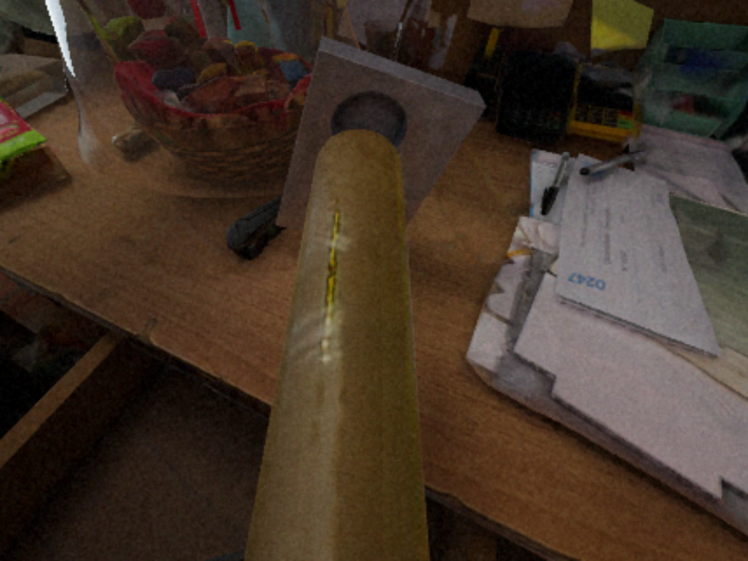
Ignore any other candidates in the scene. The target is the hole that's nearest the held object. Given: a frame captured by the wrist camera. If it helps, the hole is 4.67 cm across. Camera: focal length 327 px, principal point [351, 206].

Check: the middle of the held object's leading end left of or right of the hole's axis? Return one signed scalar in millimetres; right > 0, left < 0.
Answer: -5.3
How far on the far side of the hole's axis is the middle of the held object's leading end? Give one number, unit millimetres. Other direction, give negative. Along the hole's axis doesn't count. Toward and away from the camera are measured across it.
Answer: -5.8
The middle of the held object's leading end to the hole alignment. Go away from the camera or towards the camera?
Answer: away
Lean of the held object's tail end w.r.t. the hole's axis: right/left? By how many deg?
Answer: left, 1°
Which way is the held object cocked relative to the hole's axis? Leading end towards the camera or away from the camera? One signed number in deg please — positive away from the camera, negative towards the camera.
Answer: -6
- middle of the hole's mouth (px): [368, 127]
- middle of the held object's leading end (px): [358, 162]
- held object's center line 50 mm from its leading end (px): [354, 244]
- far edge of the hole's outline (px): [368, 158]
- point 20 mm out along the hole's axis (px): [368, 146]
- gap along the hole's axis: 43.0 mm
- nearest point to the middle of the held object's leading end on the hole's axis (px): [369, 171]
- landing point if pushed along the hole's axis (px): [360, 119]
